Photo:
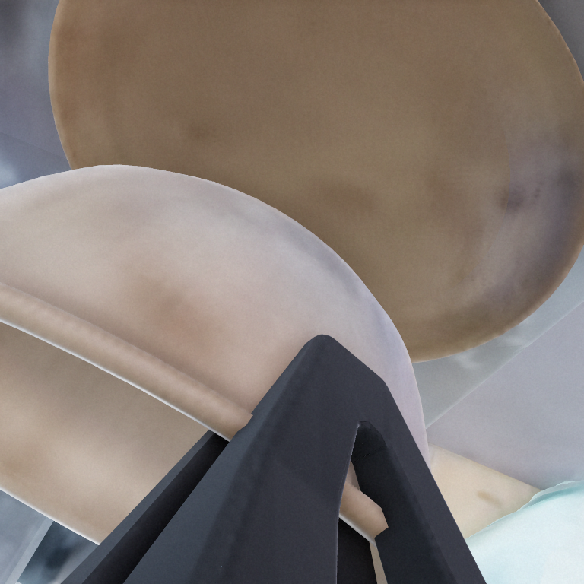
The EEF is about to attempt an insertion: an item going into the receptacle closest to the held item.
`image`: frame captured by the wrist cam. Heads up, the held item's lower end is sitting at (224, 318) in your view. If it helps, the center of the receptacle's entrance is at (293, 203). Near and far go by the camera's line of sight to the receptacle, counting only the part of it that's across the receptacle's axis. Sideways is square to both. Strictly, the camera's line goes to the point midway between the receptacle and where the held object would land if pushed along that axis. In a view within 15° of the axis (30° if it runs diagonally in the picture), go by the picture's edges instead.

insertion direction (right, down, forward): [0.32, -0.72, 0.61]
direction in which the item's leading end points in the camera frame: [0.37, -0.71, 0.61]
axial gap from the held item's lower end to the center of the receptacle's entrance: 19.1 mm
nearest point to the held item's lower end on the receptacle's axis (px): (268, 253)
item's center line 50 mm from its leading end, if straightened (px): (137, 484)
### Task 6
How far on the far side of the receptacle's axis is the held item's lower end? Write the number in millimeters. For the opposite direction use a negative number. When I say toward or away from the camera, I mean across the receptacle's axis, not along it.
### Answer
34.5
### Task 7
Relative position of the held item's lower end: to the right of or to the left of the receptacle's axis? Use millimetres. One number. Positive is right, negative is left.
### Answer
-2.2
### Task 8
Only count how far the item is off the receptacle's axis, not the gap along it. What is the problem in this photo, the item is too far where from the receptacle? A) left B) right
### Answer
A
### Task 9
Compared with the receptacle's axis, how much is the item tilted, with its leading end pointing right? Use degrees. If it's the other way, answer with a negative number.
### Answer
3
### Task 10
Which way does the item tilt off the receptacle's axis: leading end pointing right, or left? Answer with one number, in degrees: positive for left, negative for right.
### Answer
-3
